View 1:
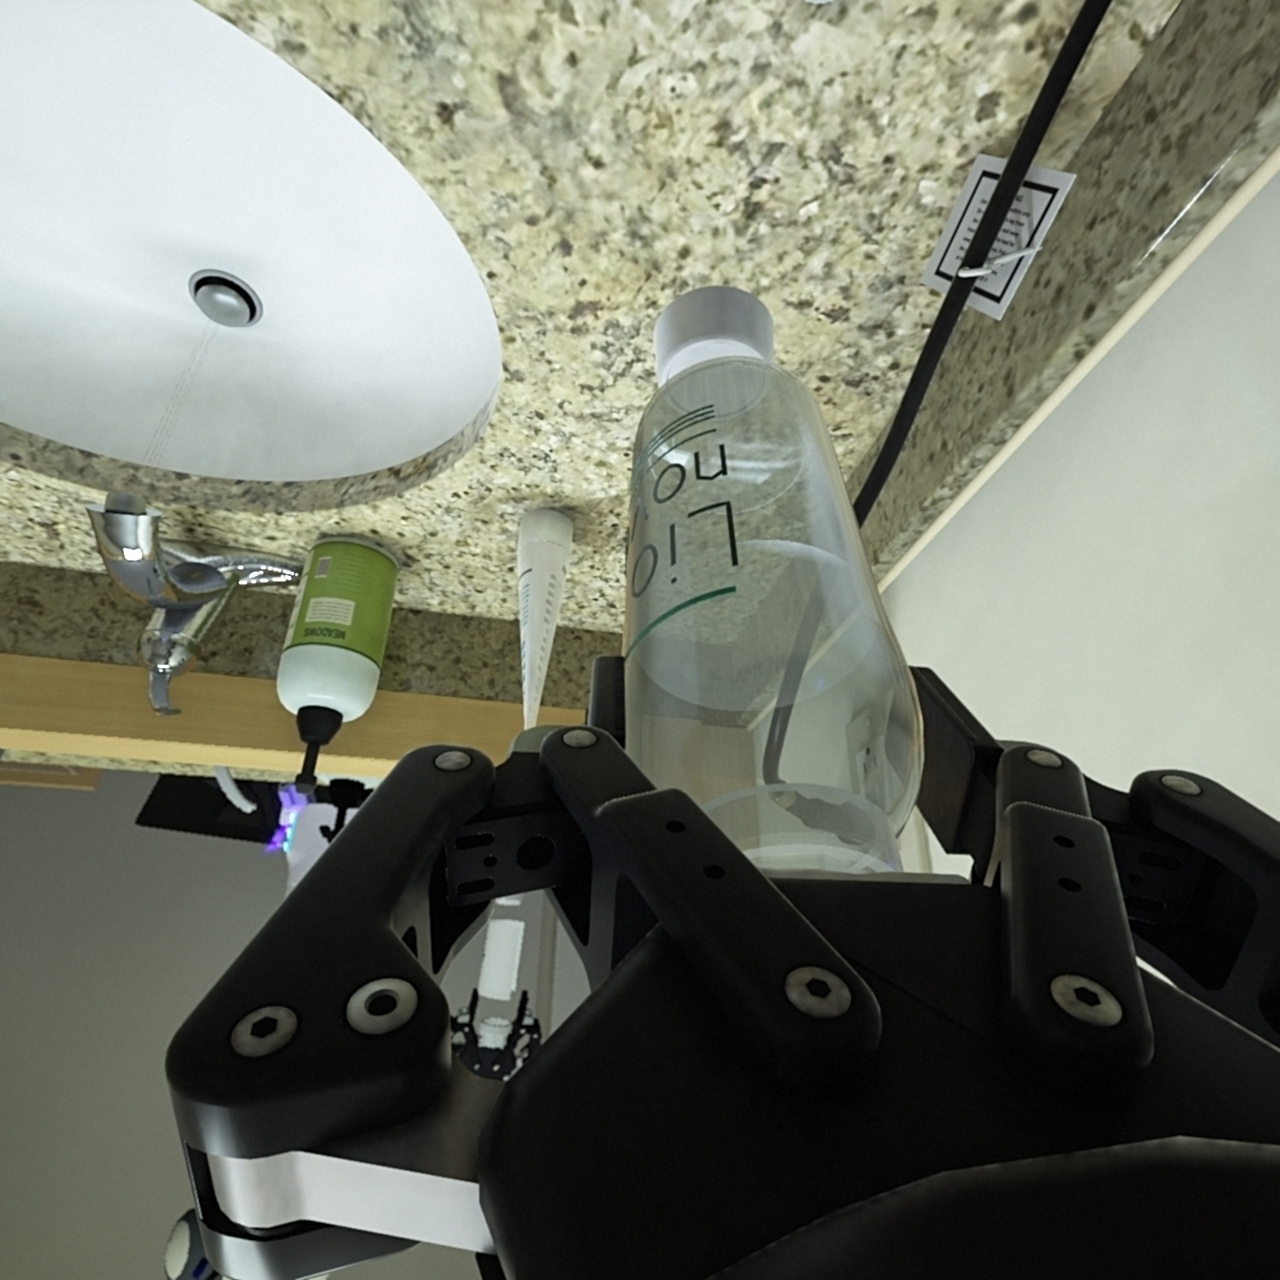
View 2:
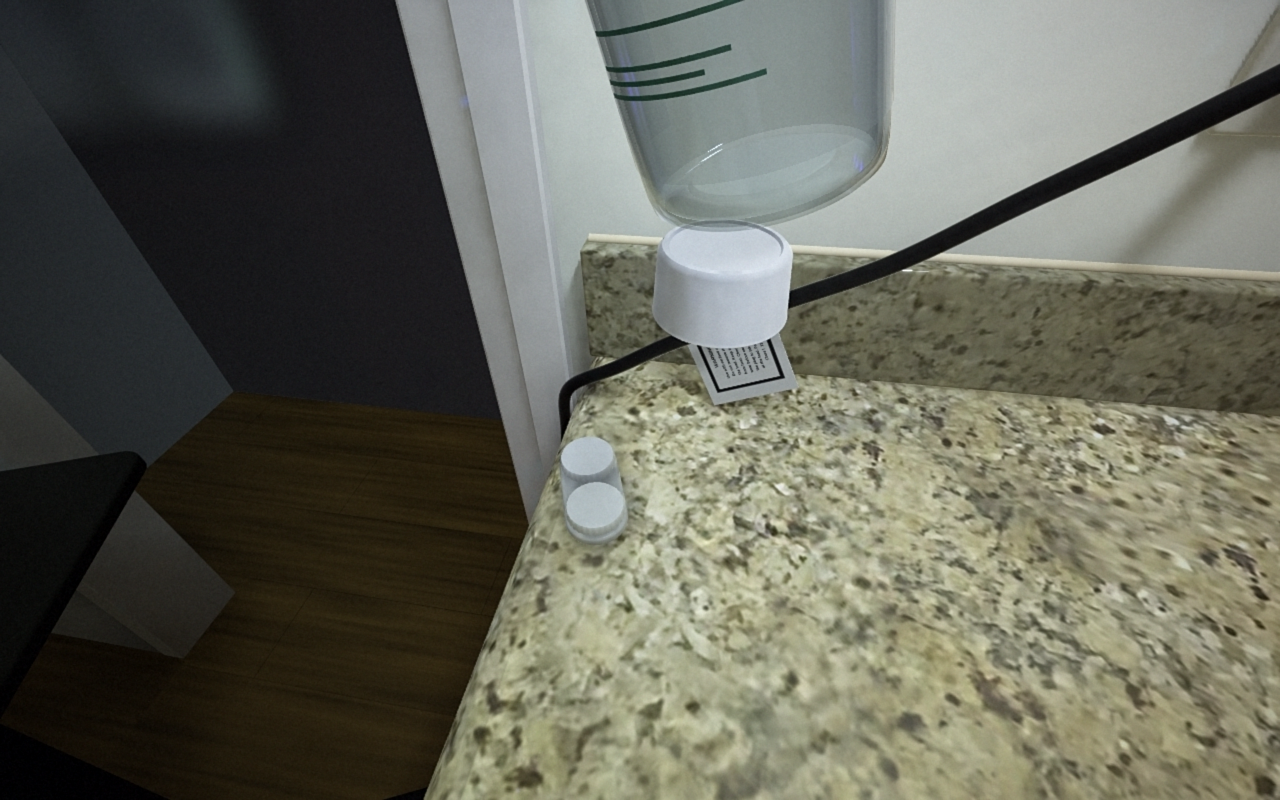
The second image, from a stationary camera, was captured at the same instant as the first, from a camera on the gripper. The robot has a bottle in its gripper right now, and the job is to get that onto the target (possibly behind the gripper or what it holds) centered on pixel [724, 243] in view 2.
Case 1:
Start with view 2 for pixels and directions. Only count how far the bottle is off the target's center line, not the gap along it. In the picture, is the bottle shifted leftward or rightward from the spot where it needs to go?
It's shifted rightward.

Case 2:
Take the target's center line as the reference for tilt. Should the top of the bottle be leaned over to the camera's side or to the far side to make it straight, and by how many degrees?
To the far side, 3.2 degrees.

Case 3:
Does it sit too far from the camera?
Yes.

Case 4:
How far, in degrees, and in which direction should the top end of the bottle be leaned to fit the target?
15.4° to the right
